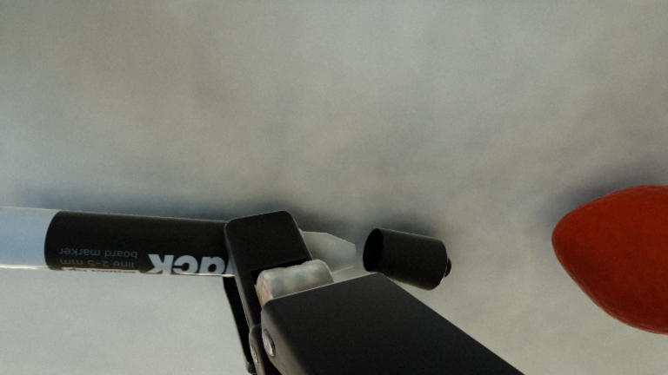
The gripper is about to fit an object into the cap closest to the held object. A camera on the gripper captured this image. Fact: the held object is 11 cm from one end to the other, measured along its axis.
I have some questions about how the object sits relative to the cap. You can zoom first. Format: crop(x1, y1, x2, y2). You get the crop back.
crop(280, 220, 400, 340)
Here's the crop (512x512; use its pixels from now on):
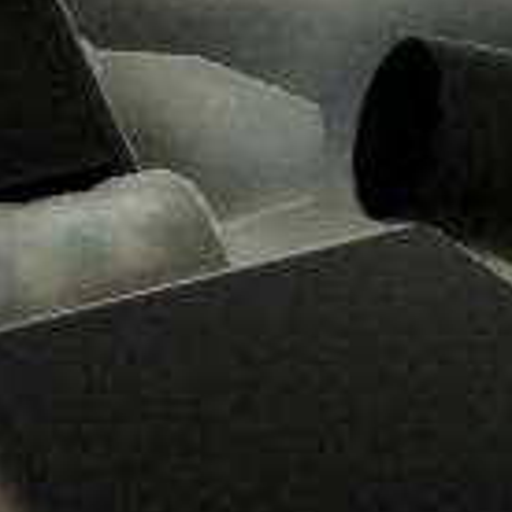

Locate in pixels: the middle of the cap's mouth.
(395, 128)

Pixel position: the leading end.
(310, 152)

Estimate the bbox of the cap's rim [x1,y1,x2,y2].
[354, 39, 440, 219]

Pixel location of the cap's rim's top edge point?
(415, 38)

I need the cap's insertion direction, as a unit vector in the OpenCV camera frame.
[0.92, 0.26, 0.30]

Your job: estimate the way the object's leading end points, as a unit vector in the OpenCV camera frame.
[0.97, 0.09, 0.22]

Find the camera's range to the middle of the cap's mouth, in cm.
13.7 cm

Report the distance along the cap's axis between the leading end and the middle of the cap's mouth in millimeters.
4 mm

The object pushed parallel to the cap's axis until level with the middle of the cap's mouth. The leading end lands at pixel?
(357, 162)

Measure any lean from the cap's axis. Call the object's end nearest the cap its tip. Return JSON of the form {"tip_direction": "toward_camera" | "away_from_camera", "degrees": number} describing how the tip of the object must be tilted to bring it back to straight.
{"tip_direction": "away_from_camera", "degrees": 6}

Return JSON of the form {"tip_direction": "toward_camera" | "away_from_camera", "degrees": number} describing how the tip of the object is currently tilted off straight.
{"tip_direction": "toward_camera", "degrees": 6}

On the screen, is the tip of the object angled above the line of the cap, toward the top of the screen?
Yes

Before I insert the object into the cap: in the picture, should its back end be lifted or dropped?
Lifted

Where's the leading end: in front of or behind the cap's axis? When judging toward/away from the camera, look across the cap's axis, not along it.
Behind
